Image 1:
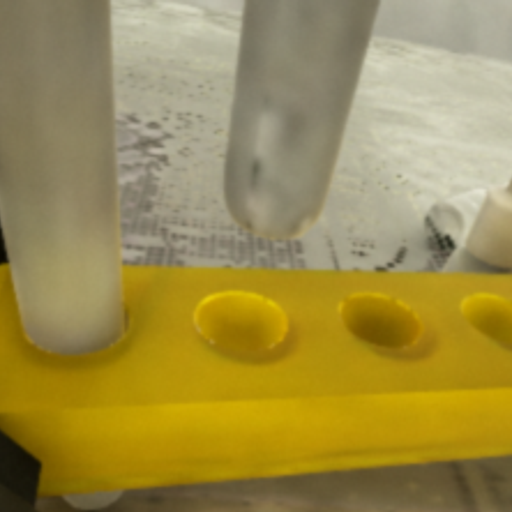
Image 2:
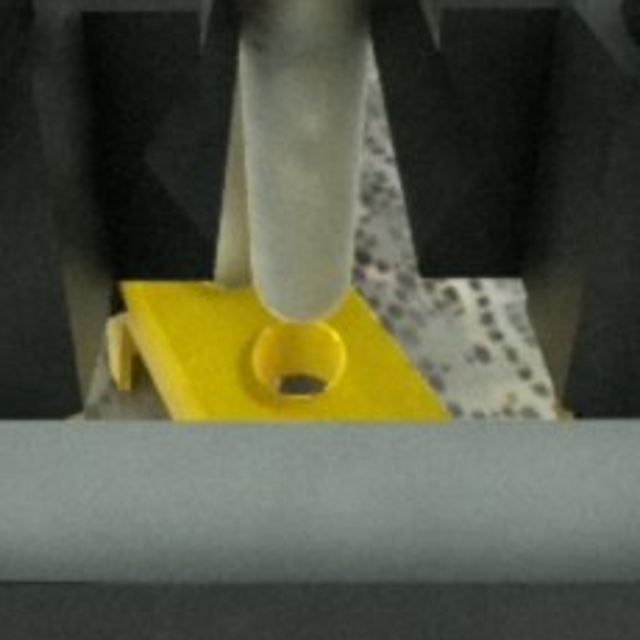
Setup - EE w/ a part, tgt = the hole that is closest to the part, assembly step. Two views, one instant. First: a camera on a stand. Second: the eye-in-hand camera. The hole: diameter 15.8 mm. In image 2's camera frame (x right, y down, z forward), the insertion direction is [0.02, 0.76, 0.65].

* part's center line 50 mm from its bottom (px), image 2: x=304, y=55
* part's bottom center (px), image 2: x=301, y=295
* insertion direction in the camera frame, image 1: [-0.18, 0.76, 0.62]
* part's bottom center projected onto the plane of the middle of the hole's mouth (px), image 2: x=302, y=365

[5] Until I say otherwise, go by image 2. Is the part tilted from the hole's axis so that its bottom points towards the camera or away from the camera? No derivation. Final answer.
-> away

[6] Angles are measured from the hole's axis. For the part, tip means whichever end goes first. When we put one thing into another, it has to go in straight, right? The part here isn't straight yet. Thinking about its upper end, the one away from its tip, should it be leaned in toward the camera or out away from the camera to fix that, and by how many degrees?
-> Out away from the camera, 1.7 degrees.
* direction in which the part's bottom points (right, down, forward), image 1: [-0.21, 0.76, 0.61]
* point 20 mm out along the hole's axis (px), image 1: x=255, y=219
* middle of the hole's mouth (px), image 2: x=298, y=355
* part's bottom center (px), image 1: x=268, y=223

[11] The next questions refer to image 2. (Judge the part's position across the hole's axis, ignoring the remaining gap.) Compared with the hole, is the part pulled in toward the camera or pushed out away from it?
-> Pulled in

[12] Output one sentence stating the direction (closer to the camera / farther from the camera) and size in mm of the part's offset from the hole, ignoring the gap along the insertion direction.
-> The part is 2.1 mm closer to the camera.
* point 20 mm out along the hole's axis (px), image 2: x=297, y=284
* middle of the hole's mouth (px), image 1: x=241, y=319
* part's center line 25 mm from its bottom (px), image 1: x=302, y=51
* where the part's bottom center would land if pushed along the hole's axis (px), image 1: x=253, y=320

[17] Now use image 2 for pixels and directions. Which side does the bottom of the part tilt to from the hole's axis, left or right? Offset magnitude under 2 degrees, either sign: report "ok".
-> ok
